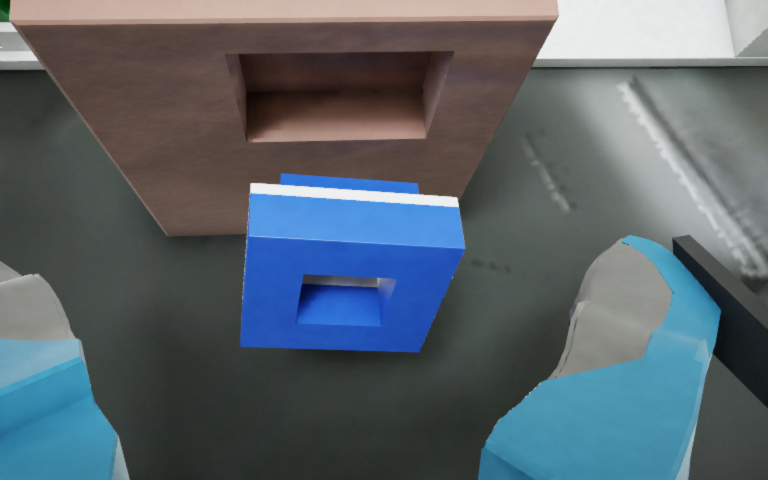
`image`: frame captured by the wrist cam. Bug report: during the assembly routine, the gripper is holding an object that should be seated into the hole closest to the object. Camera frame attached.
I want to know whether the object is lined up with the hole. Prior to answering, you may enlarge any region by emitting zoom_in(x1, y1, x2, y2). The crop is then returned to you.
zoom_in(200, 0, 590, 390)
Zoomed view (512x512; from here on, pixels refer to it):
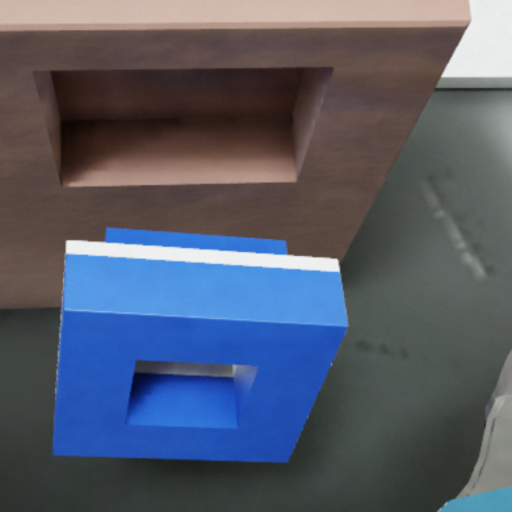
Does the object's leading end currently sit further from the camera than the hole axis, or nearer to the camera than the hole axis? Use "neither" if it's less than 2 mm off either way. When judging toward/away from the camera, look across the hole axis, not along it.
further
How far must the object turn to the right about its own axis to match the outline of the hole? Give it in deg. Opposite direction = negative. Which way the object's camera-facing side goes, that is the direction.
-7
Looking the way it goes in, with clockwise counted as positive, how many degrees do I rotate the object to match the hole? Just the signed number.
-7
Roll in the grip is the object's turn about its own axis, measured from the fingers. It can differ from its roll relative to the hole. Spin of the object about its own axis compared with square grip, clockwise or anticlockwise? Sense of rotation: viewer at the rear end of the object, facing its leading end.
clockwise
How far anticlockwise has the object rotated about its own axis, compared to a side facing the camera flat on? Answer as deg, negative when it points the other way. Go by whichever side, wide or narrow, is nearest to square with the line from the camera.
-9
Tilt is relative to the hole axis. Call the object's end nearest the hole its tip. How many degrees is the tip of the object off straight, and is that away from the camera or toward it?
22°, away from the camera
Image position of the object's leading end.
(185, 289)
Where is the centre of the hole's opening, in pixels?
(182, 133)
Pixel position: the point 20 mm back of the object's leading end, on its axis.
(188, 381)
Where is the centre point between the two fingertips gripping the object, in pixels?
(189, 384)
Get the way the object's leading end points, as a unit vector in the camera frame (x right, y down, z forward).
[-0.06, -0.80, 0.60]
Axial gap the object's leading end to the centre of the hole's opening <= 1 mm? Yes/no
no
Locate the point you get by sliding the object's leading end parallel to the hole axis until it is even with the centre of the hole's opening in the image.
(180, 176)
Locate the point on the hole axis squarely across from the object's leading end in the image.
(187, 256)
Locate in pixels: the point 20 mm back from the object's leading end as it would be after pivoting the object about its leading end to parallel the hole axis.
(189, 397)
